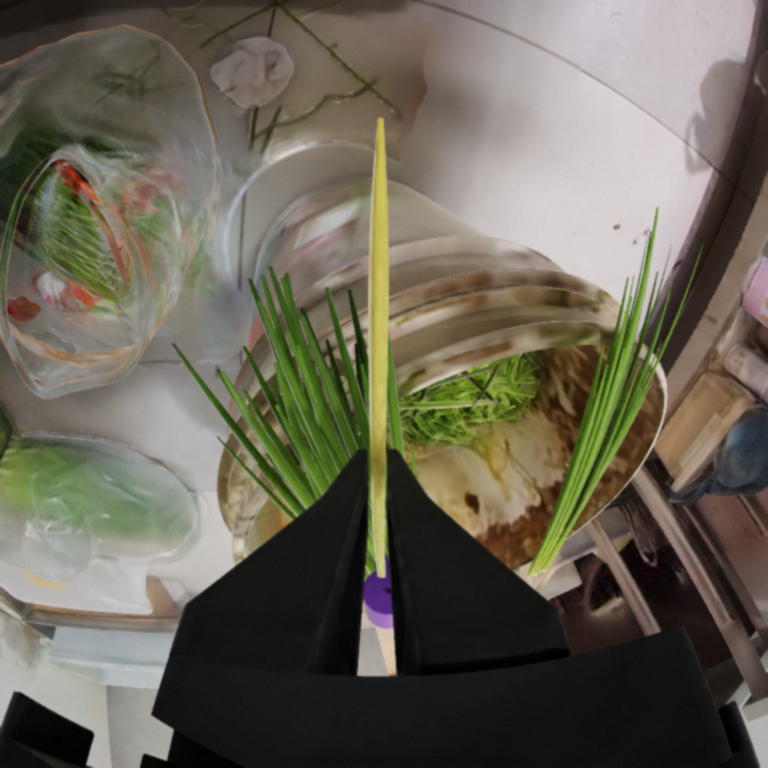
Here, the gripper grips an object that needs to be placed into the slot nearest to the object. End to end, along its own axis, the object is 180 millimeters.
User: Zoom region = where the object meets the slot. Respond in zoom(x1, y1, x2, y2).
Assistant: zoom(320, 520, 420, 620)
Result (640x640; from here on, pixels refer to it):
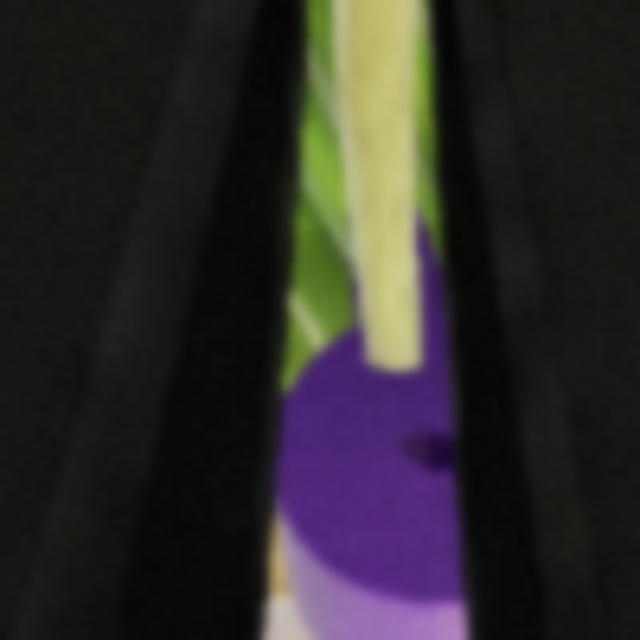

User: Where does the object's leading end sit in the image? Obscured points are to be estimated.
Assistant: (394, 368)

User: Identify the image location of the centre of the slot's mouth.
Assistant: (434, 451)

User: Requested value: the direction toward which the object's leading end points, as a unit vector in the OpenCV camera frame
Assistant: [0.00, 0.76, 0.65]

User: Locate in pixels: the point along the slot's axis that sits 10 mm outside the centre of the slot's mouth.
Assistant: (435, 409)

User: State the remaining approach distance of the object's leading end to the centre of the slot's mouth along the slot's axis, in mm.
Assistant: 5.0 mm

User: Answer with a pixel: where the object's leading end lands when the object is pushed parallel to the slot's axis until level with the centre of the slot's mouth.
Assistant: (395, 390)

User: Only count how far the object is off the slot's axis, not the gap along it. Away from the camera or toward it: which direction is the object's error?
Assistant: Away from the camera.

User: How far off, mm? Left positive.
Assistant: 3.0 mm

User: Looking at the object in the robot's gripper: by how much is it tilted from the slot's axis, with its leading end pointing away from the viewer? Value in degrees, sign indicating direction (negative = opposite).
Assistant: -1.1

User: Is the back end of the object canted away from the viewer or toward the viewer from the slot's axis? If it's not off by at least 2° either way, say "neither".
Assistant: neither
